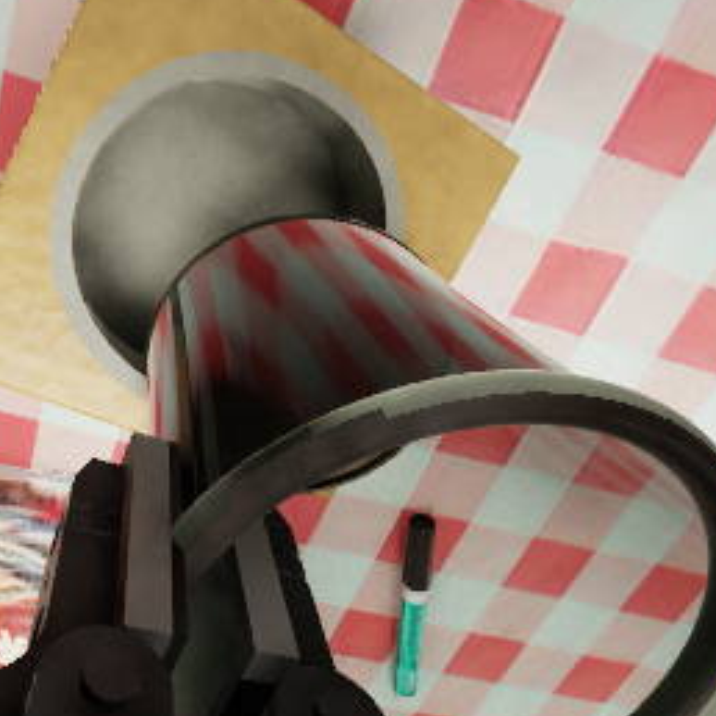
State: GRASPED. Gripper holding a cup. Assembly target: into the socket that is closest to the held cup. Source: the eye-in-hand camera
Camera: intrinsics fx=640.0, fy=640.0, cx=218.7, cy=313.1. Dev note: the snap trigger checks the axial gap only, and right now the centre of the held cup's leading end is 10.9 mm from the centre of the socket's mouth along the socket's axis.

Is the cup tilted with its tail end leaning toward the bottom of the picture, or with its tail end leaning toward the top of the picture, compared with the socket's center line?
Down

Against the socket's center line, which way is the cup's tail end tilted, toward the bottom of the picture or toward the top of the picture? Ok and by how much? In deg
7° down

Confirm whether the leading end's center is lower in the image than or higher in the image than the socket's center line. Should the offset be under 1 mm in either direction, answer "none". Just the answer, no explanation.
Lower

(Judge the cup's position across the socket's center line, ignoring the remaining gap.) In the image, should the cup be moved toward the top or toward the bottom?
Top

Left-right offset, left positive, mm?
-14.0 mm

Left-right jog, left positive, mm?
14.0 mm

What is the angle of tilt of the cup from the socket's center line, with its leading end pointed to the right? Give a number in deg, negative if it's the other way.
10

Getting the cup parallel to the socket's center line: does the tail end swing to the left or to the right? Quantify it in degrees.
10° right
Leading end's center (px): (299, 360)
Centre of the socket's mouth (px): (239, 245)
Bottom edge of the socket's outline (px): (238, 398)
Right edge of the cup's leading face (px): (446, 358)
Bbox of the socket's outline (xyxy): [72, 73, 386, 398]
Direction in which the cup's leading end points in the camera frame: [-0.10, -0.39, 0.92]
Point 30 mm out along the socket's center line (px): (281, 268)
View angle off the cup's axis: 30°
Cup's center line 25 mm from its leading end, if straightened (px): (341, 396)
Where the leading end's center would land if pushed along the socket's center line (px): (284, 348)
